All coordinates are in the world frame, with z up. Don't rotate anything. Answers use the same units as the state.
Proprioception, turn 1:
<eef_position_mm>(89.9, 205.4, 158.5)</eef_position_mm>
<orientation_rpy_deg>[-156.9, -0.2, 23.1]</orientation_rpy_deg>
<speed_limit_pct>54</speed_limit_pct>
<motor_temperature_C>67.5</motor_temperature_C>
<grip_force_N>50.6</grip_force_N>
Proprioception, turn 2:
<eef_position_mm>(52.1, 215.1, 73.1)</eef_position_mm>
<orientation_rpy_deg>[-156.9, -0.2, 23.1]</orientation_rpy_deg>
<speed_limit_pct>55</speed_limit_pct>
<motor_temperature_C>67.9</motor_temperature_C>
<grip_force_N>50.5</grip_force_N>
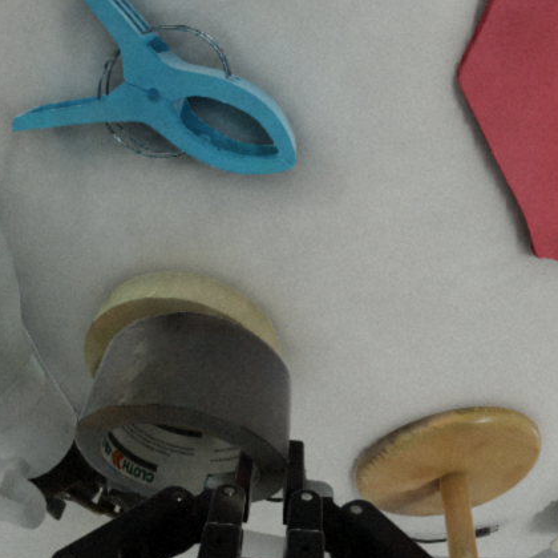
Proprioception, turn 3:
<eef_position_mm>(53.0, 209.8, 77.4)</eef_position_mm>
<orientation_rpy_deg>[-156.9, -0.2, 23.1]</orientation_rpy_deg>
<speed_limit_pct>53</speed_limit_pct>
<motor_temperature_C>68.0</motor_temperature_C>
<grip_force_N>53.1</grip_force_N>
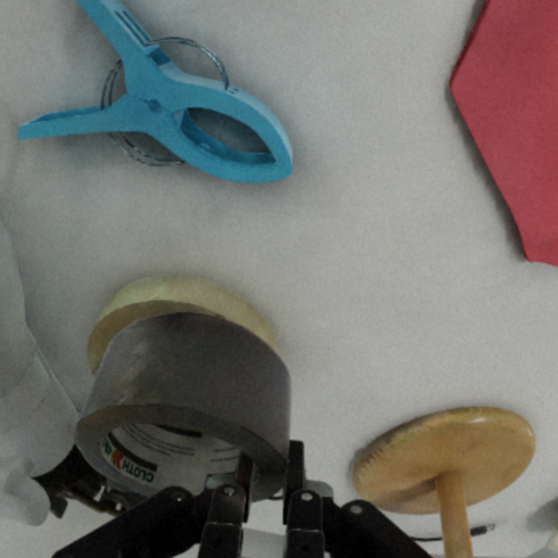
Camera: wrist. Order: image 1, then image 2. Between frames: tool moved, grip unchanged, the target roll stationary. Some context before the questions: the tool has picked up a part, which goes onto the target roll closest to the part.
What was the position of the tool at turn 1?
(89.9, 205.4, 158.5)
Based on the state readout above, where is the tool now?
(53.0, 209.8, 77.4)
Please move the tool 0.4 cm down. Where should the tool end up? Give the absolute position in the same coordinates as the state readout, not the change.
(53.0, 209.8, 73.4)
